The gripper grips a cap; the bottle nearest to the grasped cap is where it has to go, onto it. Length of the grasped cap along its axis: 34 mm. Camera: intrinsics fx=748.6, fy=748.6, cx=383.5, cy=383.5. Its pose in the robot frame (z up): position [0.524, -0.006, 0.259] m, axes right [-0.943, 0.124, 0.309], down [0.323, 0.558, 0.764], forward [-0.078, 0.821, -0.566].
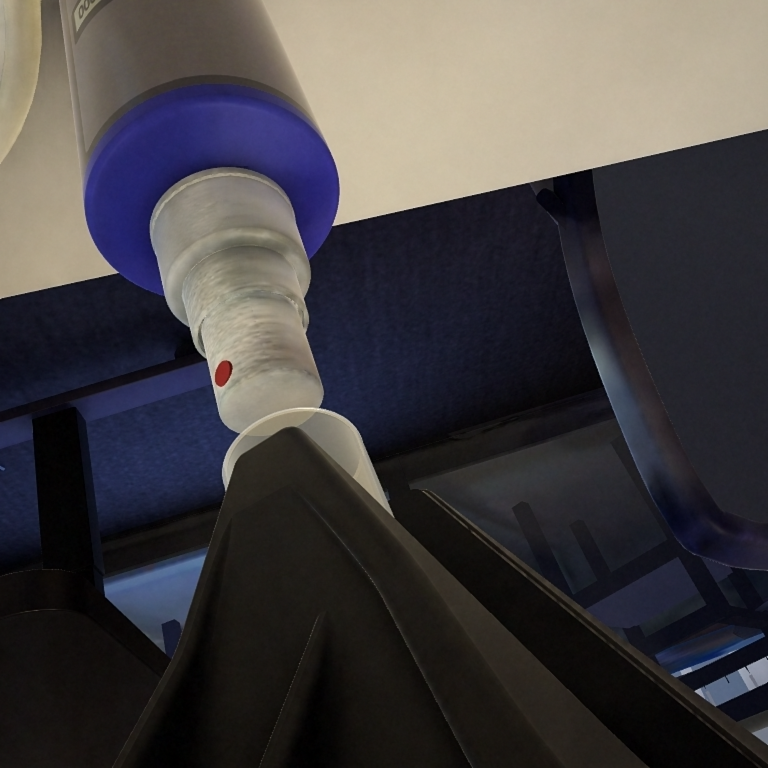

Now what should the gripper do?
Tilt the cap's back end 17 deg away from the viewer, pivoting on its leading end. Then guide it straight on.
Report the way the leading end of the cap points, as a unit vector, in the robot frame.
[0.03, 0.29, -0.96]
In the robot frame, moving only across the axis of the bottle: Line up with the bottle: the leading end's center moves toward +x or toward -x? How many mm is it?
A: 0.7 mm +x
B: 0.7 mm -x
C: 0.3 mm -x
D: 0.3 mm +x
A
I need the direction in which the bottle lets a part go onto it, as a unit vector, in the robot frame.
[0.00, 0.00, -1.00]
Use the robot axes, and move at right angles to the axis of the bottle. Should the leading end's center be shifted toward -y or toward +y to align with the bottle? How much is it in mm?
-y, 0.4 mm
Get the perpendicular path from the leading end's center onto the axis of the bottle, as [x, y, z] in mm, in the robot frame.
[0.7, -0.4, 0.0]
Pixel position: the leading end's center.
x=294, y=464
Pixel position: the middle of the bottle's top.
x=273, y=406
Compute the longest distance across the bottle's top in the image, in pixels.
107 px
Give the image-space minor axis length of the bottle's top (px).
62 px
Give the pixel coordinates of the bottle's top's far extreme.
x=281, y=435
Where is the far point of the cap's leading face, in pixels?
x=308, y=512
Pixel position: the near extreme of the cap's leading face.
x=279, y=410
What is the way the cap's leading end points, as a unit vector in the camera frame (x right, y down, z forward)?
[-0.29, -0.56, 0.77]
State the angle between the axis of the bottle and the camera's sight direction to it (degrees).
54 deg
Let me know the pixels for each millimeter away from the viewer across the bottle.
3.6
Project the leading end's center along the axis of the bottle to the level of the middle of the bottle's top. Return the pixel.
x=278, y=406
